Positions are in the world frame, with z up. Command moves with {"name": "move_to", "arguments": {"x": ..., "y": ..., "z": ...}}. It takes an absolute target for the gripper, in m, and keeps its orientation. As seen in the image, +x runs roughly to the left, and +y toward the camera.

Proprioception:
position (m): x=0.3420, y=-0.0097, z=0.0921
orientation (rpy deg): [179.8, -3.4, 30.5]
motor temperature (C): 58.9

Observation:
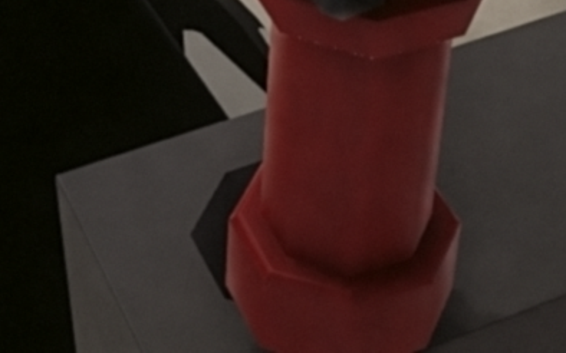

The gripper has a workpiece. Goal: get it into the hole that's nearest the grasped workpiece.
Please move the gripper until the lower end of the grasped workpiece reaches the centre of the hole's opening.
{"name": "move_to", "arguments": {"x": 0.3459, "y": -0.0221, "z": 0.0869}}
